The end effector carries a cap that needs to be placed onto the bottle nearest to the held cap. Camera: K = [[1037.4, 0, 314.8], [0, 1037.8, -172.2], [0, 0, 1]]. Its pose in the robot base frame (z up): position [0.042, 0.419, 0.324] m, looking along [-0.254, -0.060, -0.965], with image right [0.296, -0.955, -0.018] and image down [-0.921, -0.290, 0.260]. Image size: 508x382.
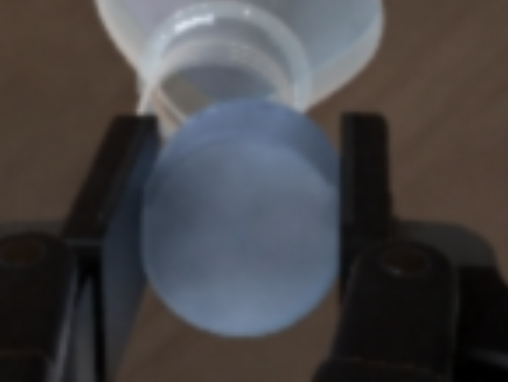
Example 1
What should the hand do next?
Swing the cap's rear end 2° right and 14° farther from the camera, pivoting on its leading end. Move the cap 7.4 mm left and 1.5 mm closer to the camera. Then slide it straight on.

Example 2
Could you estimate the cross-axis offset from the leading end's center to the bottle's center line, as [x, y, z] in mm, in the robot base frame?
[0.5, 7.6, 0.0]

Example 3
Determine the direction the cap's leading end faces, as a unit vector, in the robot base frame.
[-0.23, -0.07, -0.97]

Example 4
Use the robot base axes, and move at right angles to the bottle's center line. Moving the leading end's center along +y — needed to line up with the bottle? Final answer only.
yes
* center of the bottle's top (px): [214, 129]
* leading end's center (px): [249, 194]
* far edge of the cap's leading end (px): [232, 290]
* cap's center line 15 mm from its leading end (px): [241, 233]
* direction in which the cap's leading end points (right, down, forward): [0.02, -0.02, 1.00]
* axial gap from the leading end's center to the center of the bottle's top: 14.3 mm
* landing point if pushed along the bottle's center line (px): [256, 144]
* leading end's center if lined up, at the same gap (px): [204, 178]
